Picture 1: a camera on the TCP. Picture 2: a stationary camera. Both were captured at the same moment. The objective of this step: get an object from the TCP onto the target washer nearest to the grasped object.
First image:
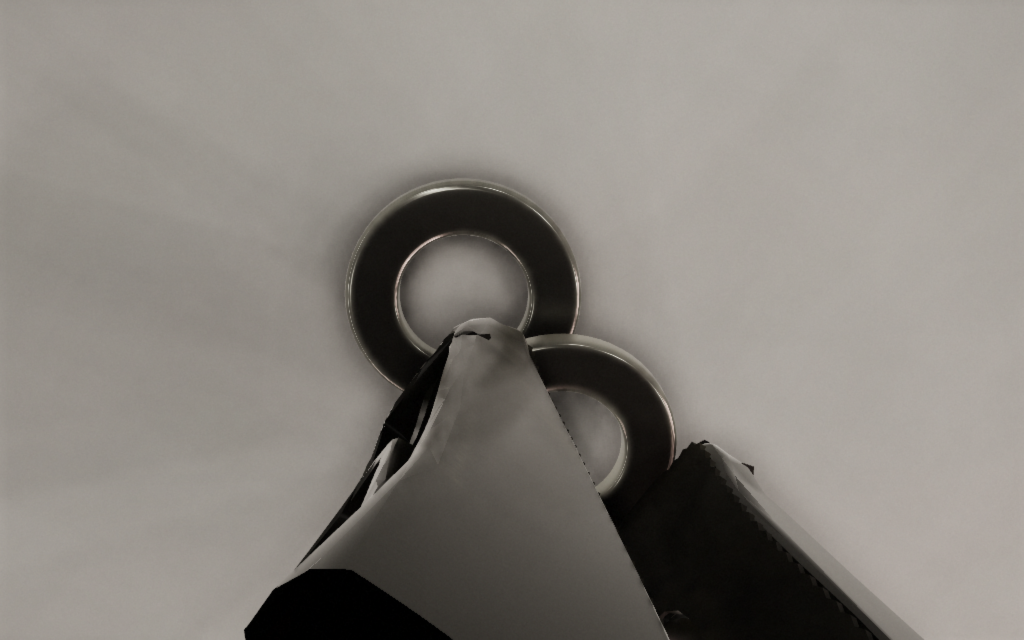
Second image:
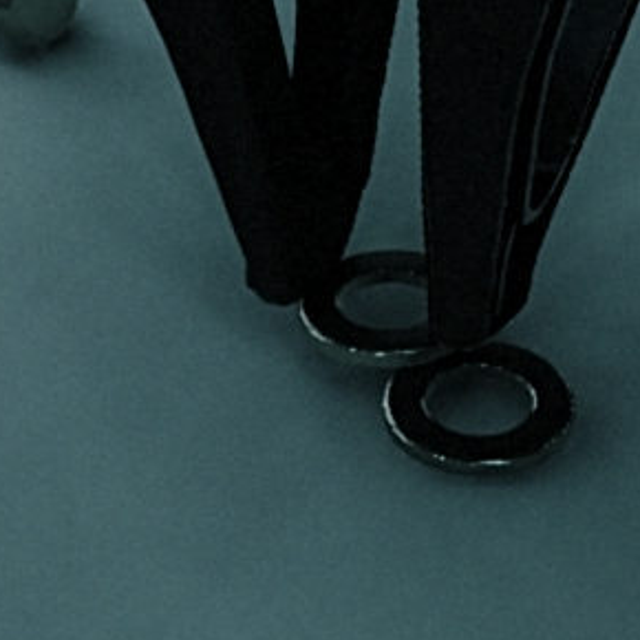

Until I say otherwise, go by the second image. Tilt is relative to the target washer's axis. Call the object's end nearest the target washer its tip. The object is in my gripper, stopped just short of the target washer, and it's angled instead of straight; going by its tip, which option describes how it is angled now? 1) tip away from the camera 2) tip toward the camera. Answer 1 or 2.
2

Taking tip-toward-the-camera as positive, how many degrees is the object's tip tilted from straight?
3 degrees

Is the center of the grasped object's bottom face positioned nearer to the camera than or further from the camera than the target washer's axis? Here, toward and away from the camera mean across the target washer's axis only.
Further

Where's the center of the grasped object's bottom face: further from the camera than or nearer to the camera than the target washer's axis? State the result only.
Further
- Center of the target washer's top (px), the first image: (463, 301)
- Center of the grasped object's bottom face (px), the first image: (556, 442)
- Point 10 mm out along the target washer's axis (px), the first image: (463, 339)
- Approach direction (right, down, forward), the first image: [-0.05, -0.29, 0.96]
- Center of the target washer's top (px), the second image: (478, 397)
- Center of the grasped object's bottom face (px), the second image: (390, 312)
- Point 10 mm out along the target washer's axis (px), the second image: (482, 319)
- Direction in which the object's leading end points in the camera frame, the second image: [0.07, 0.78, 0.63]
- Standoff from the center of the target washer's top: 3 mm
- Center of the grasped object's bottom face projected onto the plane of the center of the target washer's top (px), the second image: (390, 334)
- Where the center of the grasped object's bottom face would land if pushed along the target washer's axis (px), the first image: (553, 428)

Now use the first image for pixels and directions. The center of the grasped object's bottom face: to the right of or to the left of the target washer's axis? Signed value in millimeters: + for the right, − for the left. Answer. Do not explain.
6

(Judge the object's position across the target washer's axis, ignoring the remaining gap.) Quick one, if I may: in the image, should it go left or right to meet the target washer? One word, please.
left

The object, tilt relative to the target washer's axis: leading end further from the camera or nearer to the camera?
Nearer
